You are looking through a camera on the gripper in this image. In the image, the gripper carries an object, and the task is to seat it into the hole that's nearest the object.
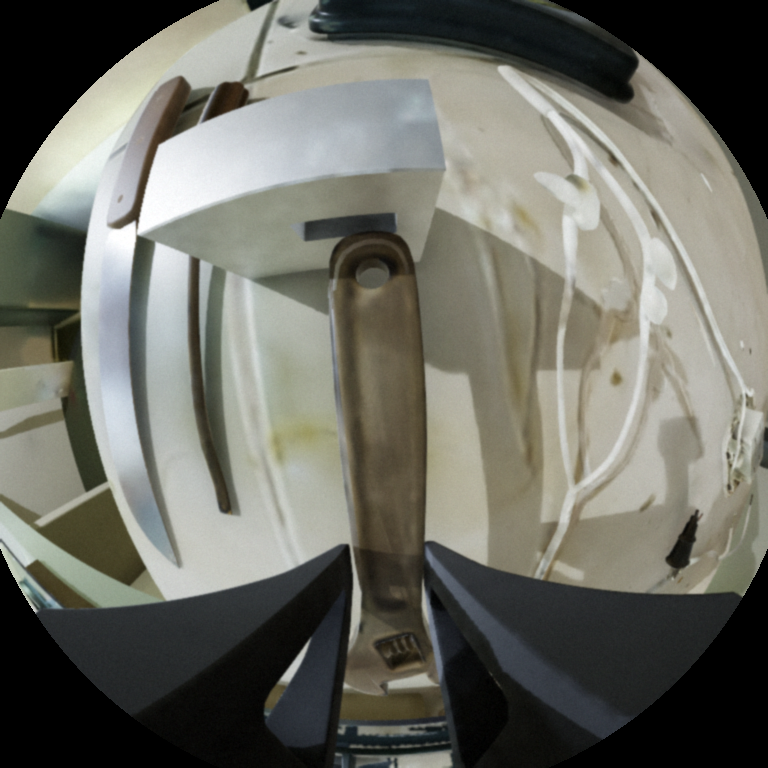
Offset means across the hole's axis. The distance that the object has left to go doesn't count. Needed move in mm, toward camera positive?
2.3 mm

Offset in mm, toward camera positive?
-2.3 mm

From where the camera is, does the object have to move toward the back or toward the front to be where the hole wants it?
front

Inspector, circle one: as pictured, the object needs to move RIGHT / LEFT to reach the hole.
Left

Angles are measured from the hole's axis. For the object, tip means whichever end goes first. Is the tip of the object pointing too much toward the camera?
No

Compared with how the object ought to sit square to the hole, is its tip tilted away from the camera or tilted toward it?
Away from the camera

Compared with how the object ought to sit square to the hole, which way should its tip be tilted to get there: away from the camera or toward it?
Toward it
